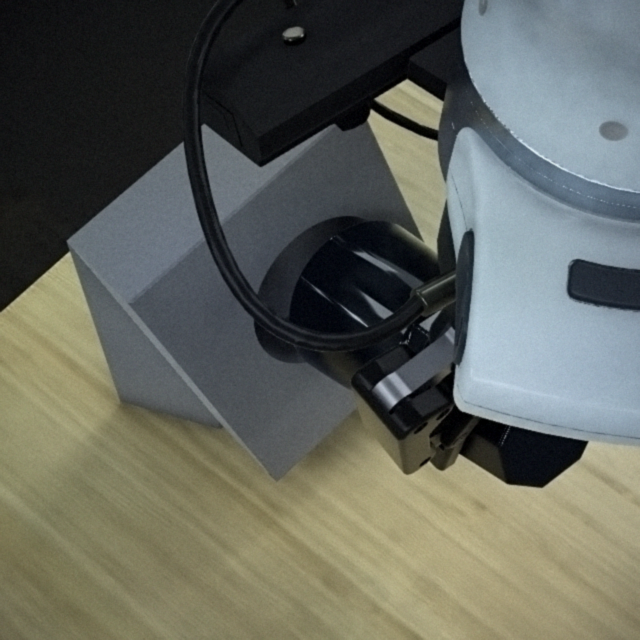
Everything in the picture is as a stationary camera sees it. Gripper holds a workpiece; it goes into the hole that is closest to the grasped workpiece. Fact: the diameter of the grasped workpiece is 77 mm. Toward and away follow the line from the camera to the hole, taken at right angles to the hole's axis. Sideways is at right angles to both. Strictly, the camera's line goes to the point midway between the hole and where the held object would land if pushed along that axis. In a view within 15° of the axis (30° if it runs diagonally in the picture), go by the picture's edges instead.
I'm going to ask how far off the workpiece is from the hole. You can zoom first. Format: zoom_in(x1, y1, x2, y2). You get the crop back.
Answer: zoom_in(210, 140, 470, 400)
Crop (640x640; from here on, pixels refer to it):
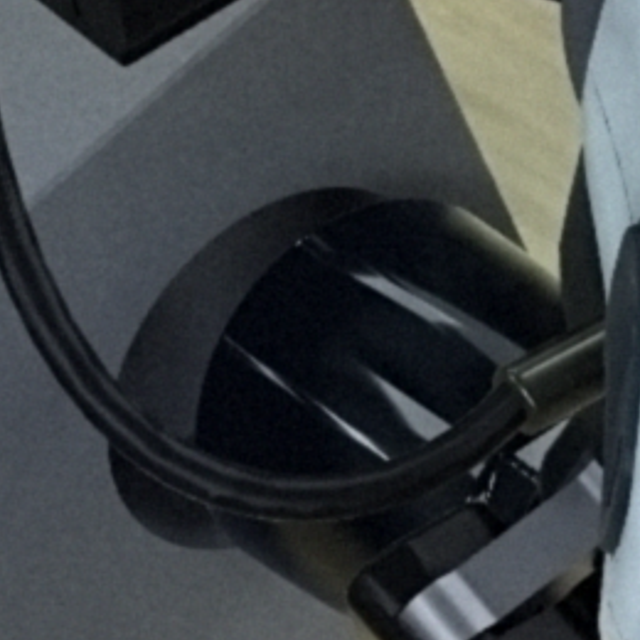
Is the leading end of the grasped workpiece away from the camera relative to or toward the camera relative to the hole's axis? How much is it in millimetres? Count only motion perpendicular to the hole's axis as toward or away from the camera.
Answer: Away, 2.8 mm
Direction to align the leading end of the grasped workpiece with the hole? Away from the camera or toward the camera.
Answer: Toward
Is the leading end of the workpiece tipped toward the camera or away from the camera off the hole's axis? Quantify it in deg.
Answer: Away, 6.6°
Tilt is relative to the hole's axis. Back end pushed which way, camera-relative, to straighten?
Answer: Away from the camera.
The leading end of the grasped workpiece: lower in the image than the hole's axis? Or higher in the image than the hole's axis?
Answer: Higher
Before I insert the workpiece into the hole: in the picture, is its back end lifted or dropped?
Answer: Lifted
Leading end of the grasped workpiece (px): [364, 388]
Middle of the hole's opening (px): [280, 373]
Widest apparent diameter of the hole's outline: 411 px
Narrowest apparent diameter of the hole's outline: 271 px
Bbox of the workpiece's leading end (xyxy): [192, 196, 526, 570]
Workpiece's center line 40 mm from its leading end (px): [492, 475]
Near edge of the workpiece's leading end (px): [243, 291]
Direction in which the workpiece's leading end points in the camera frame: [-0.55, -0.40, 0.73]
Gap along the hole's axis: 16.6 mm
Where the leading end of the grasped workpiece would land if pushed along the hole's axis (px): [313, 347]
